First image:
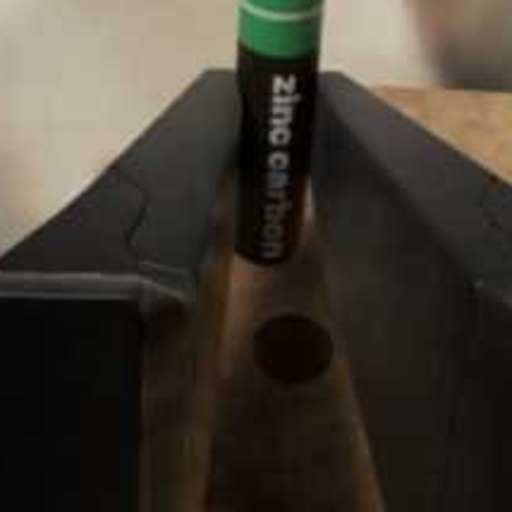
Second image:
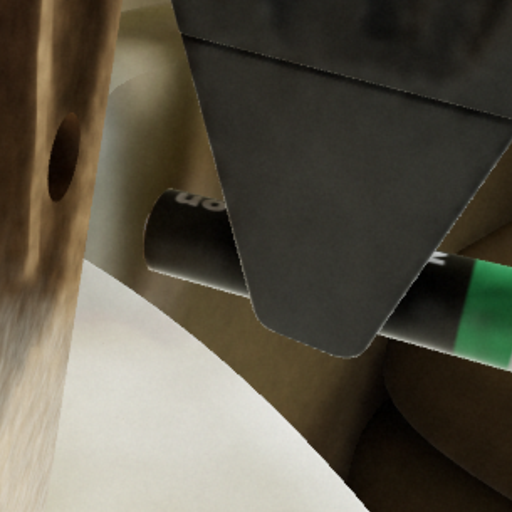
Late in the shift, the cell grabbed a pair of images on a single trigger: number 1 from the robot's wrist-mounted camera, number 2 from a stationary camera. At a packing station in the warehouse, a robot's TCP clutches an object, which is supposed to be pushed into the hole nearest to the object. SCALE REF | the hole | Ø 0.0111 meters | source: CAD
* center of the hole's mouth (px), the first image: (292, 348)
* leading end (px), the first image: (264, 246)
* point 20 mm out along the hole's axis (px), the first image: (284, 235)
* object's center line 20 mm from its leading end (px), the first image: (272, 130)
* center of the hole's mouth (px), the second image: (64, 157)
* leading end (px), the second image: (149, 226)
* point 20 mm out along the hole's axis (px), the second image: (231, 190)
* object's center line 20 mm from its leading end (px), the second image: (318, 269)
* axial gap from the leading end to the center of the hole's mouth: 10.6 mm
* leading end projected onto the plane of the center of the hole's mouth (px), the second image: (67, 208)
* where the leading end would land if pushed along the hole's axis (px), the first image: (269, 301)
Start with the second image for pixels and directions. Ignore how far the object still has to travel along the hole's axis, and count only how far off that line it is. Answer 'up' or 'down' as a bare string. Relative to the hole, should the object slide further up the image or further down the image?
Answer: up
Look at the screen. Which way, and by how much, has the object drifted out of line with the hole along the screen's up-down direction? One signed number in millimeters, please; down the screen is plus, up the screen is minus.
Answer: +6.1 mm
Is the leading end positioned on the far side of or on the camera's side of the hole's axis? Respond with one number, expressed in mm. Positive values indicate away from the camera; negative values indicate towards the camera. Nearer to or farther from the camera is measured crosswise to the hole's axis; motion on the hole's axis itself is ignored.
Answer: +5.8
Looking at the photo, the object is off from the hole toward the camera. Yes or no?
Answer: No
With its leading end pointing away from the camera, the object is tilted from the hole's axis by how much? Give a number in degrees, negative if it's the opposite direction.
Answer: +6
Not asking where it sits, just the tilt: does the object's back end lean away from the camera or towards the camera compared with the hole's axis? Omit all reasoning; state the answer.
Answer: towards
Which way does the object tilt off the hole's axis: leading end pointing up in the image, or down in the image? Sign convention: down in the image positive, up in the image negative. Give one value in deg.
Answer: -2
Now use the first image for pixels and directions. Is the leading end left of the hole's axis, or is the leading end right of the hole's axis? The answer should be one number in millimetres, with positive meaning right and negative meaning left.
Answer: -2.7
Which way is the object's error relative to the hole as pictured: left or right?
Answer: Left
